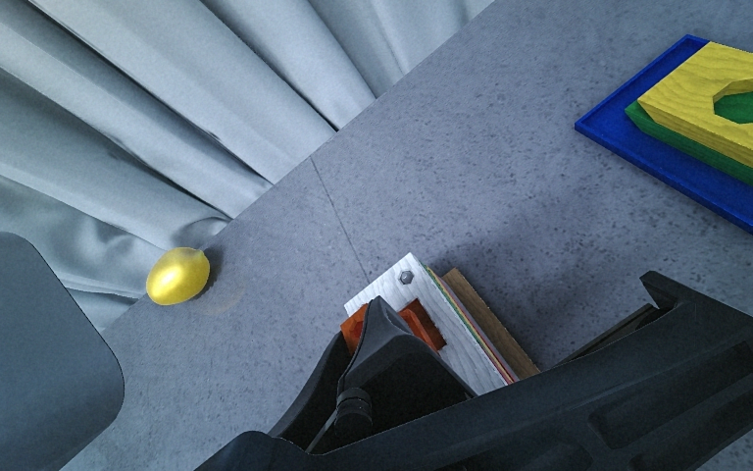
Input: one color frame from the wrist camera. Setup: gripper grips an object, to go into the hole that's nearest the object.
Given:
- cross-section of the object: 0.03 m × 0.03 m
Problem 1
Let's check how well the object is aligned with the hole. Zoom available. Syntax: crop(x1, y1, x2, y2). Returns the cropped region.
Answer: crop(290, 260, 490, 460)
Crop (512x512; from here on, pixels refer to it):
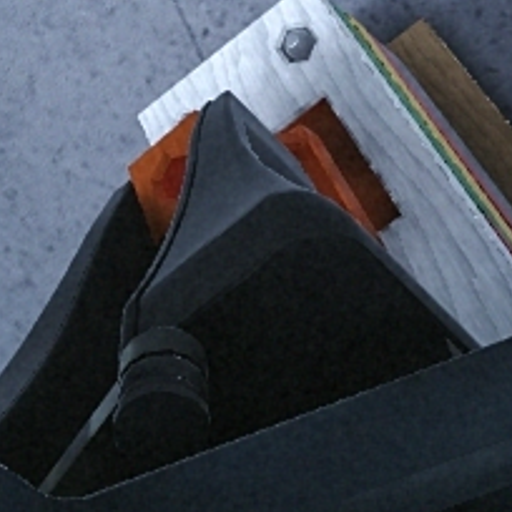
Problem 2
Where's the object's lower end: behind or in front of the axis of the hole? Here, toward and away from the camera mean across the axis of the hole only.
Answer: In front
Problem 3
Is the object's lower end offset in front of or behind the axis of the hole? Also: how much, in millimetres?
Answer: In front, 4.4 mm
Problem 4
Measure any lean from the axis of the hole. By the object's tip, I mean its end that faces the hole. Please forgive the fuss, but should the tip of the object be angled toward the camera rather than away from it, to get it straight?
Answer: No
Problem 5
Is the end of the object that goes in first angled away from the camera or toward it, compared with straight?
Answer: toward
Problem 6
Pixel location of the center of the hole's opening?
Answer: (304, 193)
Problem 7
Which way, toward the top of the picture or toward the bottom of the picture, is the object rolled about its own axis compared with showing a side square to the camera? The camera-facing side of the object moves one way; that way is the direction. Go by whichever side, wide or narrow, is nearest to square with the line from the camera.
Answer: Down
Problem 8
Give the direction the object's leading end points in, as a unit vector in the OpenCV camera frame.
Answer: [0.57, 0.50, 0.65]
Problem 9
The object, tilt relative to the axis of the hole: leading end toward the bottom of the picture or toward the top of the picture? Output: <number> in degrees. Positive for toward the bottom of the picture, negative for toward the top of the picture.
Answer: 7
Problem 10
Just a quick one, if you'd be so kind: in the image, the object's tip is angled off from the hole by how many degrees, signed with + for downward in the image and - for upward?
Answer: +7°
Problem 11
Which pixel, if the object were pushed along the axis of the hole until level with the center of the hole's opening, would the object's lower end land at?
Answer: (313, 238)
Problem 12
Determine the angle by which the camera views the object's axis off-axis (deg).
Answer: 34°
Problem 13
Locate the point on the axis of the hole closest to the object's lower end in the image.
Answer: (287, 187)
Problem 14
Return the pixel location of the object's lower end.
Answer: (296, 235)
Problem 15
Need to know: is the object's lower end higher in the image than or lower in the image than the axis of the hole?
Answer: Lower
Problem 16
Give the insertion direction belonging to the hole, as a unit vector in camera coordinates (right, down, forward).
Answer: [0.47, 0.38, 0.79]
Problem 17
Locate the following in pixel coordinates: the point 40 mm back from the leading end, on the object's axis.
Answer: (178, 176)
